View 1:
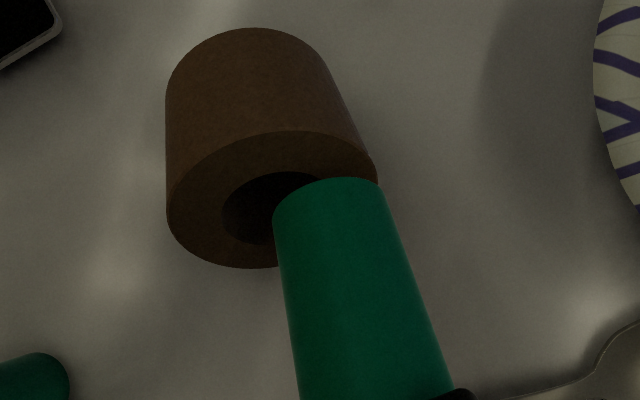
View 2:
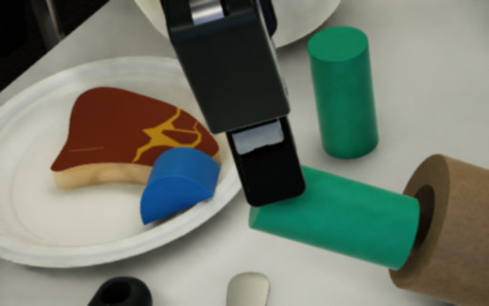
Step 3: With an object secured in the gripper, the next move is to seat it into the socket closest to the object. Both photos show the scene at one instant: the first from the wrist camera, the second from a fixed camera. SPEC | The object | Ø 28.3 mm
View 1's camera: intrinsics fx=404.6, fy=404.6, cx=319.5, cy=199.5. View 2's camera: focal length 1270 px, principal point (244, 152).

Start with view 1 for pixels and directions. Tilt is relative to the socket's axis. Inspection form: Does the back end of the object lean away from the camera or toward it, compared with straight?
The back end leans 4° away from the camera.

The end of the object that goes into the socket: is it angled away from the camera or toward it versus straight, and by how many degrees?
Toward the camera, 4°

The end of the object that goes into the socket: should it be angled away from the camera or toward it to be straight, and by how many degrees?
Away from the camera, 4°

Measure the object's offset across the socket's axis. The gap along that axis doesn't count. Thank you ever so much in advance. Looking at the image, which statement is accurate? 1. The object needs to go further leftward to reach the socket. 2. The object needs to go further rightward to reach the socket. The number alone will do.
1

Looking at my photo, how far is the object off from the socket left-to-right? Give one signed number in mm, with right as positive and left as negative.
+12.1 mm

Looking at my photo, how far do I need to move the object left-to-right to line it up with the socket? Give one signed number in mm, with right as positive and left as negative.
-12.1 mm

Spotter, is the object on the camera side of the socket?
Yes

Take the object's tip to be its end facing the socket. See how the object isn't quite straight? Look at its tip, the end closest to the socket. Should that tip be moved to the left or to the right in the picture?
Left

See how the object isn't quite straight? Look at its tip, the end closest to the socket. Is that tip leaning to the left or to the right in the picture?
Right

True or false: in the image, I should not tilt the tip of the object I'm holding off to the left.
False
